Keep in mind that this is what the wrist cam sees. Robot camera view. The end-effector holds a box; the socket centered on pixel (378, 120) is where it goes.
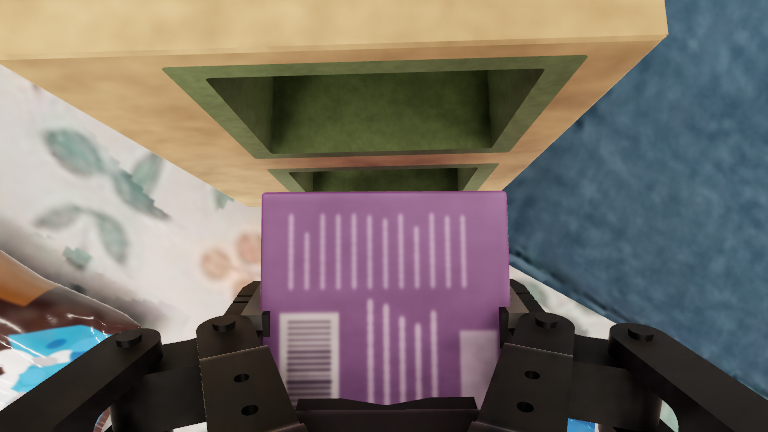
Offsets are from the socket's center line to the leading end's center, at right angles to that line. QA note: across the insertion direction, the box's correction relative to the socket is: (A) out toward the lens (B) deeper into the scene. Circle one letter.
A

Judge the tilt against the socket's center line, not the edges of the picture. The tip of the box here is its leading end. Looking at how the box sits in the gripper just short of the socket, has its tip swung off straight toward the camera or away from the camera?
Its tip has swung 4° toward the camera.

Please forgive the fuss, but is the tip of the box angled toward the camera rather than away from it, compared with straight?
Yes

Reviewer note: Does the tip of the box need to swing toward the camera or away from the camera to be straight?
The tip needs to swing 4° away from the camera.

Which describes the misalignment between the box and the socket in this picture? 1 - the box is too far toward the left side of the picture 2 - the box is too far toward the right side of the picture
2
